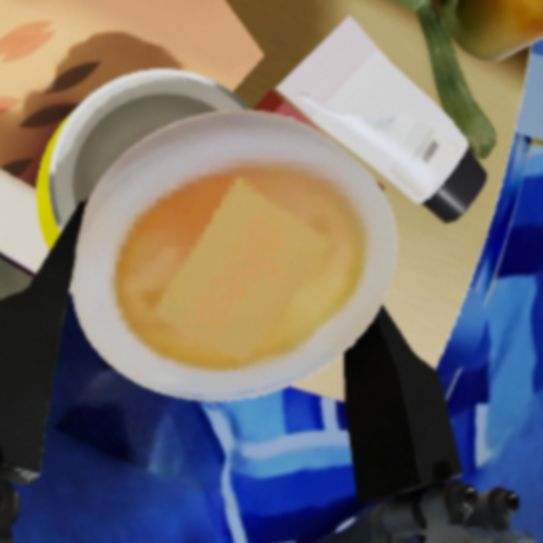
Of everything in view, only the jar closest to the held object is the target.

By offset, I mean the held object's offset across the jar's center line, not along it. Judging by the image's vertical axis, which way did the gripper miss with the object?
Down
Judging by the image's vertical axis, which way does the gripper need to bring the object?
Up
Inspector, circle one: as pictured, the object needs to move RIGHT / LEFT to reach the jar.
Left
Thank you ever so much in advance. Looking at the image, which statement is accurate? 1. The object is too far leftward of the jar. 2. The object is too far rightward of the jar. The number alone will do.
2
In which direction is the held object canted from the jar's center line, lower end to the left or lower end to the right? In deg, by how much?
left, 6 deg
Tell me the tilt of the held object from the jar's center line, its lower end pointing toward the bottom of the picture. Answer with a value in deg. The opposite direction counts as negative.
-26
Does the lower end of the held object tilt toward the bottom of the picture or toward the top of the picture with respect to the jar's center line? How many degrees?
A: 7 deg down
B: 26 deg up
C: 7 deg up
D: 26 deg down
B
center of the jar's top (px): (163, 182)
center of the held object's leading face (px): (230, 253)
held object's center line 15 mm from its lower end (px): (245, 291)
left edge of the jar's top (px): (48, 177)
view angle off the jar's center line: 3 deg
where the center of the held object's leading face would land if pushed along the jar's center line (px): (224, 247)
